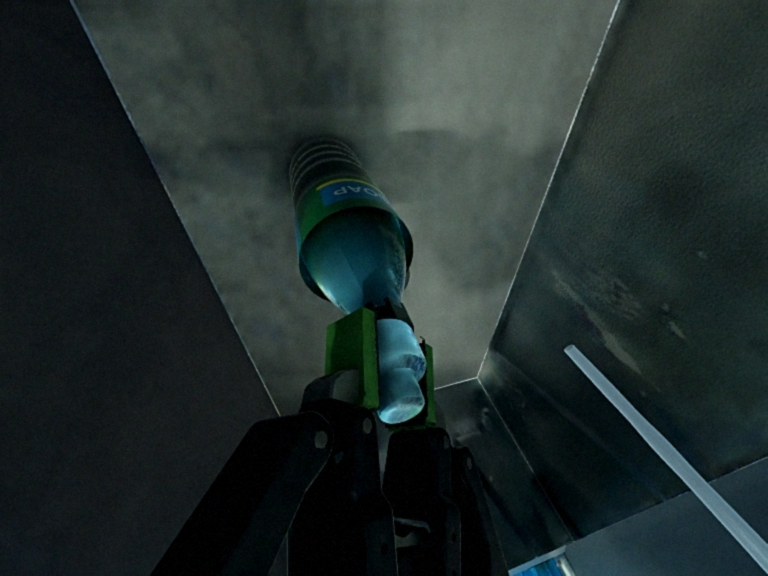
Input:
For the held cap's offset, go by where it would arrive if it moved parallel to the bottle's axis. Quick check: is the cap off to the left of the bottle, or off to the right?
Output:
It's off to the left.

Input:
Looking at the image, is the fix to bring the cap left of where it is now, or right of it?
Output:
The fix is to bring it right.

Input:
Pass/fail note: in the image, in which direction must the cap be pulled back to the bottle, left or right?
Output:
Right

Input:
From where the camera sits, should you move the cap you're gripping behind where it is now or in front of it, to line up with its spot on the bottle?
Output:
Behind
